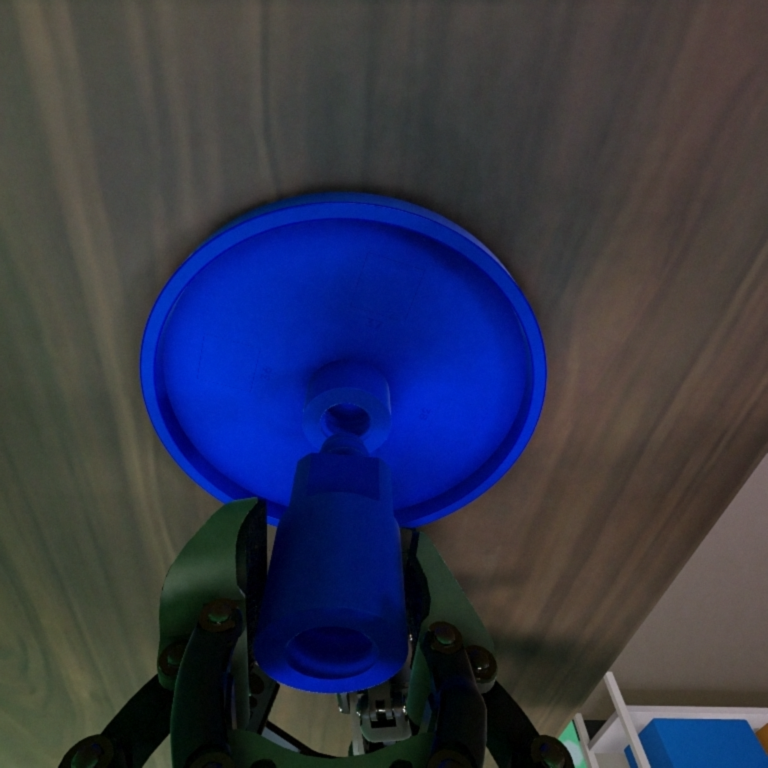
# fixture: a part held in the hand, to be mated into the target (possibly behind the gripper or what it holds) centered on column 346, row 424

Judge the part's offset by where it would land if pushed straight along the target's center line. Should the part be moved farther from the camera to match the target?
Yes

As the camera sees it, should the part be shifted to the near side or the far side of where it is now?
the far side

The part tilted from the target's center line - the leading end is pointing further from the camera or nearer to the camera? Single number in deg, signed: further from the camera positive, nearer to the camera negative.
2

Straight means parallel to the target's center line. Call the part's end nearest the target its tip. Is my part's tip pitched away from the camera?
Yes.

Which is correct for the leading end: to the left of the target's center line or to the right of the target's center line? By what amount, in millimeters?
left, 0.5 mm

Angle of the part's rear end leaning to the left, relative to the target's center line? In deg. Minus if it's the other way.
0
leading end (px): (344, 446)
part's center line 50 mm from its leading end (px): (338, 537)
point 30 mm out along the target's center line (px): (344, 468)
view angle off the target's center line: 39°
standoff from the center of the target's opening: 24.3 mm
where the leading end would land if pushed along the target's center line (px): (346, 412)
